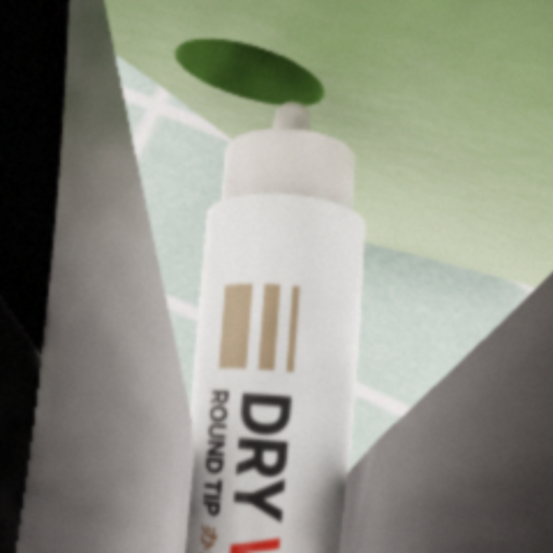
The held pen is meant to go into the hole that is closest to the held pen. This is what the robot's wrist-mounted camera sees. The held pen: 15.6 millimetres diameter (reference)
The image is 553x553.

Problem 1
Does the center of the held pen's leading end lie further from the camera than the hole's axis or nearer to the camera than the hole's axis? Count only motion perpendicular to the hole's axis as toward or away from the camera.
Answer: Nearer
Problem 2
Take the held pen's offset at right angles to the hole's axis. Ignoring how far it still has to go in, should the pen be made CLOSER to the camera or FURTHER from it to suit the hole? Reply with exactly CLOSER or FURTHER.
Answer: FURTHER
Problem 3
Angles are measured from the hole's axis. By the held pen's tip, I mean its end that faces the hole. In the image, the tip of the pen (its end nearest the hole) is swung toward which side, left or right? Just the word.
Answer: left
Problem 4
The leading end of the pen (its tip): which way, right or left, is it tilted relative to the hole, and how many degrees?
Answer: Left, 12°
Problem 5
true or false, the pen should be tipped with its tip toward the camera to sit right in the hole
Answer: true
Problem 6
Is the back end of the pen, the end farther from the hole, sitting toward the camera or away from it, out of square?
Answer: Toward the camera
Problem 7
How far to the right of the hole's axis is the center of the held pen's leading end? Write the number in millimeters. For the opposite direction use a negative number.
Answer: 5.4
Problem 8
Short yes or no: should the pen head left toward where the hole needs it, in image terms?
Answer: Yes
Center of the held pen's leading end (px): (294,103)
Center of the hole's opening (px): (249,74)
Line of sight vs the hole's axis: 69°
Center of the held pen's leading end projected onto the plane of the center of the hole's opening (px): (301,81)
